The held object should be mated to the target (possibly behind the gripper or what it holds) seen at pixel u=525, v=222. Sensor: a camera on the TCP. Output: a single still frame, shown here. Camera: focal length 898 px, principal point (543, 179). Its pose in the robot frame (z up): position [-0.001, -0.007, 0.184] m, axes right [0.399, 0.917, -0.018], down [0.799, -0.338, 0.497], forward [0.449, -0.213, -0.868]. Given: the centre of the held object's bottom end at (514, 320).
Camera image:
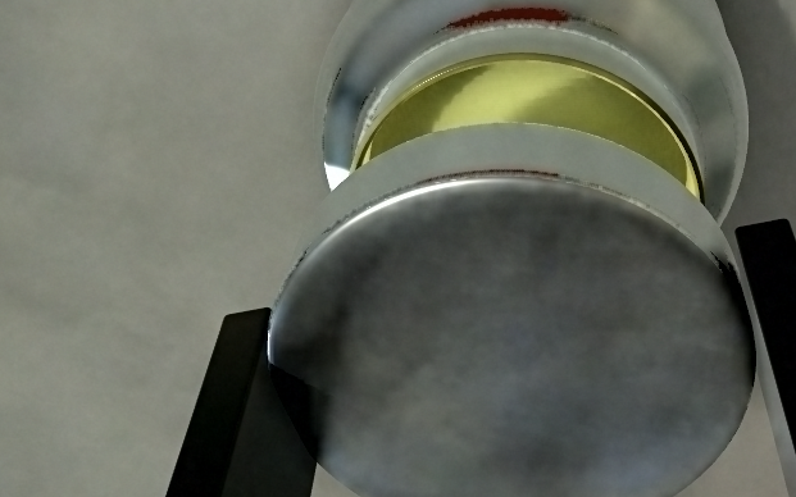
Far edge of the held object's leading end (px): (504, 475)
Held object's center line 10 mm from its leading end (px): (511, 369)
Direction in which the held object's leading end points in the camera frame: [0.01, -0.51, 0.86]
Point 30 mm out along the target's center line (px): (516, 345)
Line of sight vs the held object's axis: 40°
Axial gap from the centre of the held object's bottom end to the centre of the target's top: 21 mm
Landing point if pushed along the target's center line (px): (520, 239)
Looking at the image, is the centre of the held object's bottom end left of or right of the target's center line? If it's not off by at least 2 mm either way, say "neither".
neither
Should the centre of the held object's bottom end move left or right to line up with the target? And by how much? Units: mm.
Right, 1 mm
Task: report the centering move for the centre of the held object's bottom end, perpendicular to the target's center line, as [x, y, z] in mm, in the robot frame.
[-2.6, 1.9, 0.0]
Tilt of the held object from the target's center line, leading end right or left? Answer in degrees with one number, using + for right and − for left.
0
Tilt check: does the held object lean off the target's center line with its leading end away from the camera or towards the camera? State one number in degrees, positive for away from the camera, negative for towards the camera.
-1
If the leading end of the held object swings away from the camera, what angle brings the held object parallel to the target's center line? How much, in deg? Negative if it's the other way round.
1
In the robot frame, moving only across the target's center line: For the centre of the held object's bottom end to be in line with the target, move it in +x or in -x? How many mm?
-x, 3 mm
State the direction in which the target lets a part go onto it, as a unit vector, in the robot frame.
[0.00, 0.00, -1.00]
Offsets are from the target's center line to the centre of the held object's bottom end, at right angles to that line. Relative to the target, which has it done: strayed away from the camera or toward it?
away
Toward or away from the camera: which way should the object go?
Toward the camera
